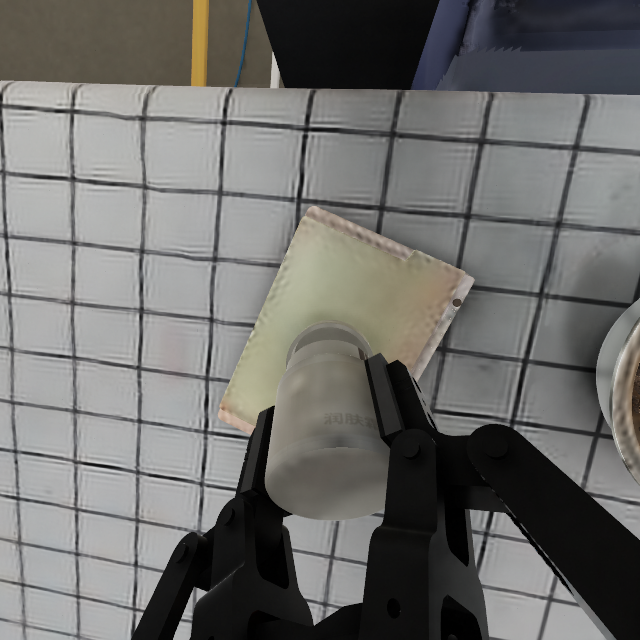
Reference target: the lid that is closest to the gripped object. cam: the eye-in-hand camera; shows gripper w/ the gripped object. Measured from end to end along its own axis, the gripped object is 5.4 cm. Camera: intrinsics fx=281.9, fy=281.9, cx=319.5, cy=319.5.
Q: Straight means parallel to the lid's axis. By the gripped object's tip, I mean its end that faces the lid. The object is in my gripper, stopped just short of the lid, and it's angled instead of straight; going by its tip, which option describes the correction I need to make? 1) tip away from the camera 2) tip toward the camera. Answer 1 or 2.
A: 1
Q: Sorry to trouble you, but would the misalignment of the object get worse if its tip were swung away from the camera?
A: No
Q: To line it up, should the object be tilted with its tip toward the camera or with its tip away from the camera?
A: Tilt it 23.8° with its tip away from the camera.
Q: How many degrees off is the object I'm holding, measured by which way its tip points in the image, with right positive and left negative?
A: -10.4°
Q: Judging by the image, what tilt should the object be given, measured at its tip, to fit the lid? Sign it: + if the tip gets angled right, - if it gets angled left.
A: 10.4°
